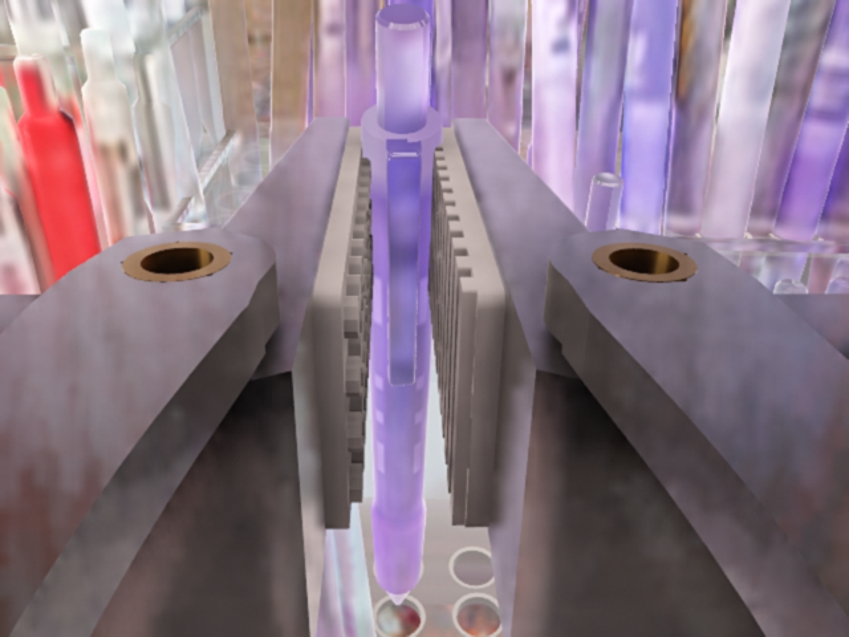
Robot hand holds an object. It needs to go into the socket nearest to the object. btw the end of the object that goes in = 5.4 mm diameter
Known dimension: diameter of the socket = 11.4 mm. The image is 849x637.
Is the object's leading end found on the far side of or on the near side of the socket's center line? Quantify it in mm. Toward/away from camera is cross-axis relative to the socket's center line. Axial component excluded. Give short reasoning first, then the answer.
Bottom at (397, 602), socket at (398, 616)
Gap along the axis ≈ 10.2 mm
Pushed straight in, it lands at (397, 627)
Its miss has a component of 11.1 px to the near side
Scale that way ≈ 3.52 px/mm
Offset = 11.1 / 3.52 = 3.2 mm
Answer: 3.2 mm to the near side
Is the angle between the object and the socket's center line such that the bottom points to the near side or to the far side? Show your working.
If it were straight, the object would be seen about 35° from end-on
It's seen about 24° from end-on
Its tail end leans 35 - 24 = 11° to the near side, so its bottom points to the far side
Answer: Far side
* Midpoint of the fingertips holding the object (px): (400, 210)
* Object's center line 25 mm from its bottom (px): (398, 553)
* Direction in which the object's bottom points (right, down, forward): [-0.03, 0.70, 0.71]
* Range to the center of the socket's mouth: 20.9 cm
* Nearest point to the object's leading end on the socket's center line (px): (398, 591)
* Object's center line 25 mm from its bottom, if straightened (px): (398, 534)
